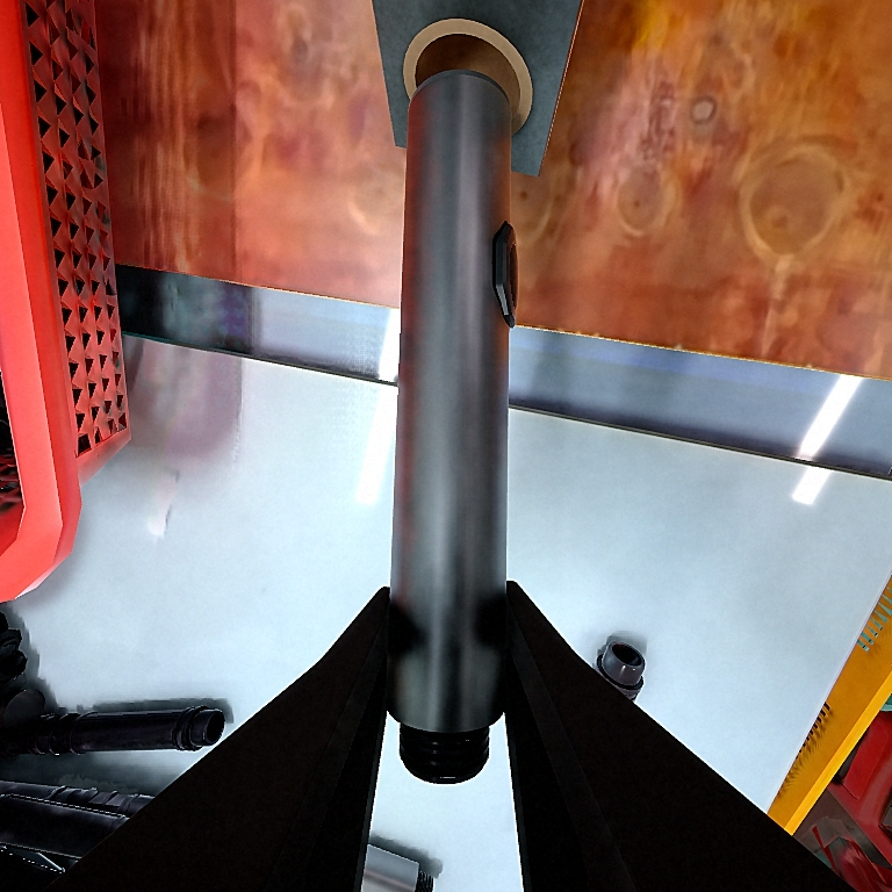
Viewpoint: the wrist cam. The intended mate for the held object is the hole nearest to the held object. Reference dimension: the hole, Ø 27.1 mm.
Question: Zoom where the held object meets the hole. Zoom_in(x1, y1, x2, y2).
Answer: zoom_in(170, 20, 700, 550)
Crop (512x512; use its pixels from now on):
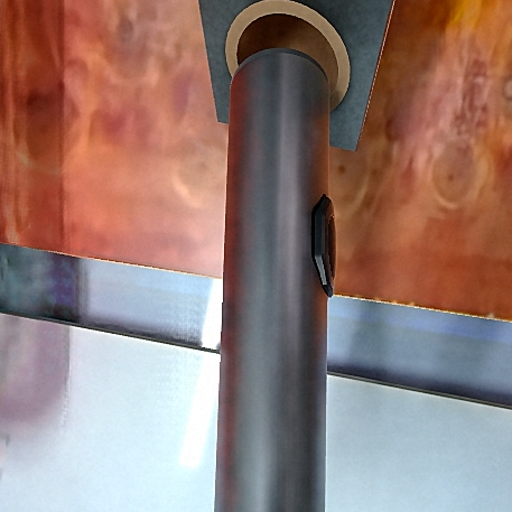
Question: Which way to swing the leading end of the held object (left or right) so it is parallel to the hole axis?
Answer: Right
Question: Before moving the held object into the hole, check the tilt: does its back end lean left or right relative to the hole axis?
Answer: Right
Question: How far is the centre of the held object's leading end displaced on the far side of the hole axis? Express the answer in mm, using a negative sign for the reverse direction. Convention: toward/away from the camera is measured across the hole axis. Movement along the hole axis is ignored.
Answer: 0.3
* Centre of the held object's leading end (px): (279, 92)
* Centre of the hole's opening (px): (287, 68)
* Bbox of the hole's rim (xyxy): [237, 13, 338, 113]
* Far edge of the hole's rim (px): (275, 108)
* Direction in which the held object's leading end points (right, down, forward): [0.03, -0.99, 0.11]
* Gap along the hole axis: 7.1 mm
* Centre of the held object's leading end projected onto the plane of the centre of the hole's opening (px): (286, 69)
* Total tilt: 13.4°
